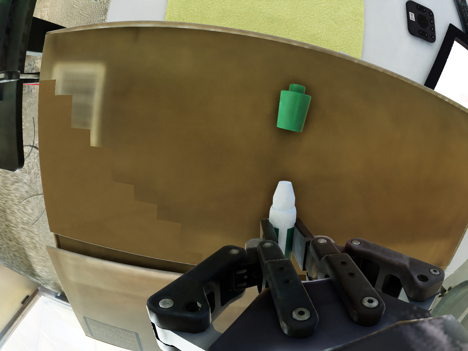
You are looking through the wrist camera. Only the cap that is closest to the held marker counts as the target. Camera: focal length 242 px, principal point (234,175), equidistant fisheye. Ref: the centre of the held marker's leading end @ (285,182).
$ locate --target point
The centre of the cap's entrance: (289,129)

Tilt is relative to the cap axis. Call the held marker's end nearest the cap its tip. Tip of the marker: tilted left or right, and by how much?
Left by 9.9°
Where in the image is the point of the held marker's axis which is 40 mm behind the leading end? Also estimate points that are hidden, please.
(280,238)
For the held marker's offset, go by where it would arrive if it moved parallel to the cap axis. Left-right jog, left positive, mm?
5.0 mm
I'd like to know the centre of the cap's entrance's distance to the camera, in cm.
15.4 cm
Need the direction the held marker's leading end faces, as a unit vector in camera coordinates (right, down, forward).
[0.01, -0.97, -0.23]
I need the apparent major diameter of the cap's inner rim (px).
23 px
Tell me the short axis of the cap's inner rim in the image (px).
2 px
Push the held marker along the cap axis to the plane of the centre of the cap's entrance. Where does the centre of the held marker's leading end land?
(296,131)
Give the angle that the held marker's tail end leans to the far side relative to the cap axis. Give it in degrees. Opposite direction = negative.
-2.3
